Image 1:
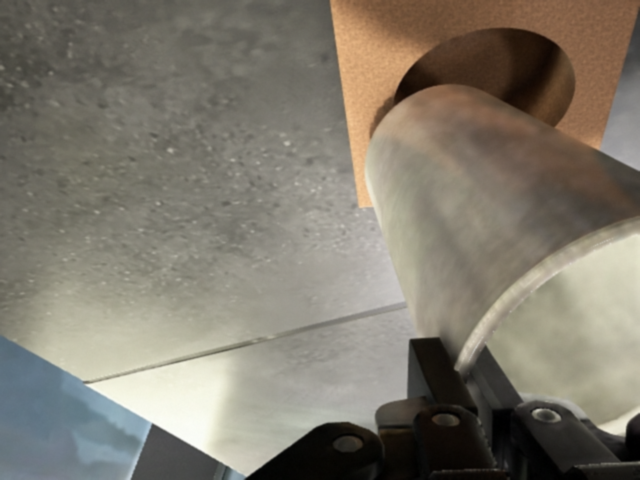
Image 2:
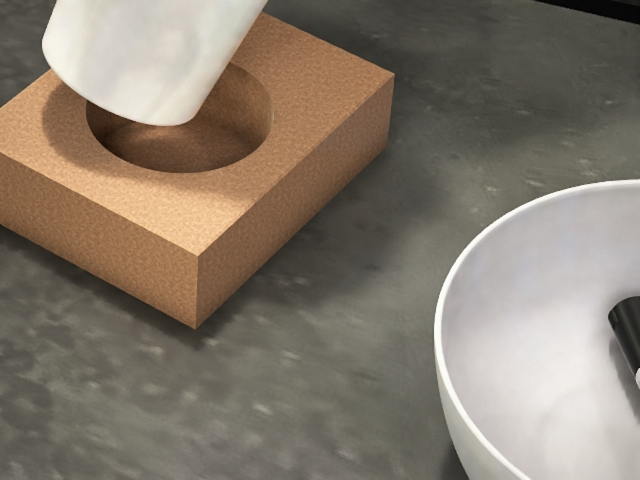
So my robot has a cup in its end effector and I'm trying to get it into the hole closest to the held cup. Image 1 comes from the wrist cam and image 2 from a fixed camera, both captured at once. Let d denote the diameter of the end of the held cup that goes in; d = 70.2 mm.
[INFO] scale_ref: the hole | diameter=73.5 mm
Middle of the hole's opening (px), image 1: x=482, y=102
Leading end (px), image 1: x=440, y=160
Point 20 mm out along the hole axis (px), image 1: x=490, y=137
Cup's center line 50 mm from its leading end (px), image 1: x=483, y=211
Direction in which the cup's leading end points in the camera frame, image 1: [-0.16, -0.46, 0.87]
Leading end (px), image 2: x=118, y=79
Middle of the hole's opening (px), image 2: x=180, y=110
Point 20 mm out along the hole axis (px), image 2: x=181, y=70
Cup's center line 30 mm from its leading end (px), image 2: x=150, y=14
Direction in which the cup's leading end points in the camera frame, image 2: [-0.45, 0.79, 0.43]
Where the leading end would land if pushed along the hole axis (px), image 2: x=118, y=110
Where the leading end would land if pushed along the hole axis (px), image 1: x=435, y=133
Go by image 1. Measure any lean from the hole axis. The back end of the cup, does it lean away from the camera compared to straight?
No
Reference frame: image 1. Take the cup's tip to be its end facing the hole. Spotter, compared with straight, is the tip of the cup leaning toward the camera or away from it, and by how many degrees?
Away from the camera, 23°
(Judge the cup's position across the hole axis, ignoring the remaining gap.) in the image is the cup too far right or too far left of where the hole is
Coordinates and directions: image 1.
too far left
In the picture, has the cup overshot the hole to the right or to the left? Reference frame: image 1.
It has overshot to the left.
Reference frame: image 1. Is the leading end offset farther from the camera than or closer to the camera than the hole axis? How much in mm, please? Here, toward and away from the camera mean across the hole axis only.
Farther, 12 mm
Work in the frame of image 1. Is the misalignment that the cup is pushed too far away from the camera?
Yes
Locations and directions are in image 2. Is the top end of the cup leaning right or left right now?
Right
